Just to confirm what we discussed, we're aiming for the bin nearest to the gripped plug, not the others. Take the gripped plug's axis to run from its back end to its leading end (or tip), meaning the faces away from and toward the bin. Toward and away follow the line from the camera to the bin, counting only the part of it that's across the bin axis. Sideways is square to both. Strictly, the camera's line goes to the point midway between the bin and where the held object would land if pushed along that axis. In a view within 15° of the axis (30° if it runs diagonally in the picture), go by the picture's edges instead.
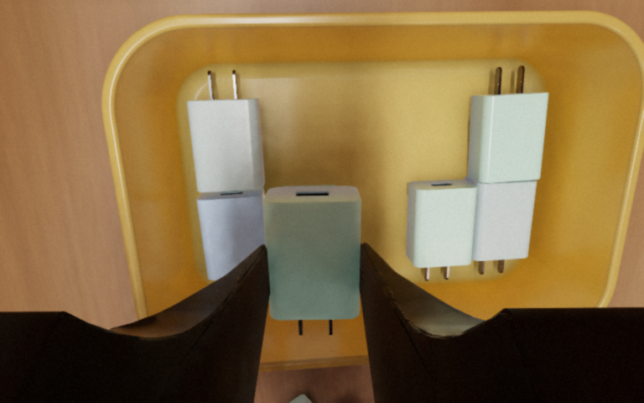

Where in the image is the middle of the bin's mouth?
(389, 210)
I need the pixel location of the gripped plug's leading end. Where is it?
(314, 240)
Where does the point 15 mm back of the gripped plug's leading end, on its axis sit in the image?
(313, 255)
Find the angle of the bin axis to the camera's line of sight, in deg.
22°
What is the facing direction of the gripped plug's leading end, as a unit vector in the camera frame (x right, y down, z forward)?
[0.00, -0.28, 0.96]
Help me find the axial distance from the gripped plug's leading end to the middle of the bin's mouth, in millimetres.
10.9 mm
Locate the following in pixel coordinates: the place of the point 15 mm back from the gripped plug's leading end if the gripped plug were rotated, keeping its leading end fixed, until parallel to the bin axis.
(316, 254)
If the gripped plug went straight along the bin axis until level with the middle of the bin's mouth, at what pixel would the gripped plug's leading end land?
(312, 231)
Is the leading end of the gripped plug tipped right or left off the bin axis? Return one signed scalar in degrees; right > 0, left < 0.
4
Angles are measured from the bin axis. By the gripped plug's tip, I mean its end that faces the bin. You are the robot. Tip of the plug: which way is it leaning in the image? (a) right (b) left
a
